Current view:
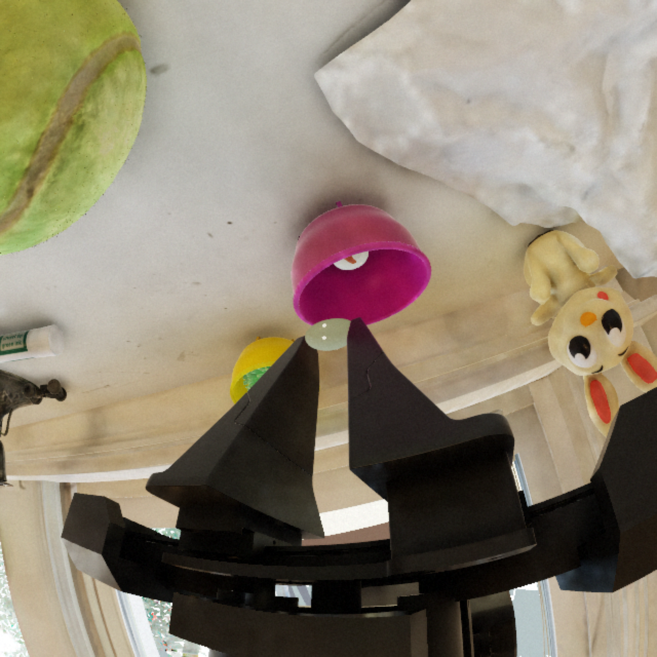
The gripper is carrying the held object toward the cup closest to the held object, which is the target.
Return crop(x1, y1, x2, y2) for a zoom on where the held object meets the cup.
crop(120, 130, 510, 520)
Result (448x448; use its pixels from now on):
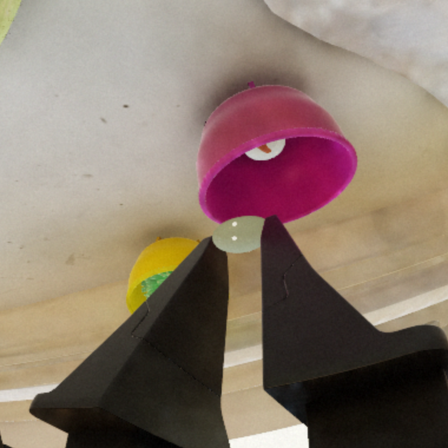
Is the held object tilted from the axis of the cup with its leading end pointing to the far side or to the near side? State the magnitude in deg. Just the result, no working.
Near side, 2 deg
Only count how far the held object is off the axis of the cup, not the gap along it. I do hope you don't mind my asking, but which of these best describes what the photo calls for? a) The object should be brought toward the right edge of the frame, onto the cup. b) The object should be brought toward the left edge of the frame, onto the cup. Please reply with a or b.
a
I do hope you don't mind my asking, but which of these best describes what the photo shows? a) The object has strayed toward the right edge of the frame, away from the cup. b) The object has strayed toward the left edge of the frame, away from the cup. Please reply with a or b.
b
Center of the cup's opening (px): (281, 188)
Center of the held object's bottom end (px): (240, 226)
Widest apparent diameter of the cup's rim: 152 px
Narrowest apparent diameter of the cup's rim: 79 px
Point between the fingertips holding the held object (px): (247, 232)
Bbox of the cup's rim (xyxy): [205, 137, 352, 226]
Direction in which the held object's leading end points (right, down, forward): [-0.17, -0.89, 0.41]
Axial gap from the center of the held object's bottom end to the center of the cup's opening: 11.1 mm
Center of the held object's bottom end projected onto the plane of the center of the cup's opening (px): (233, 199)
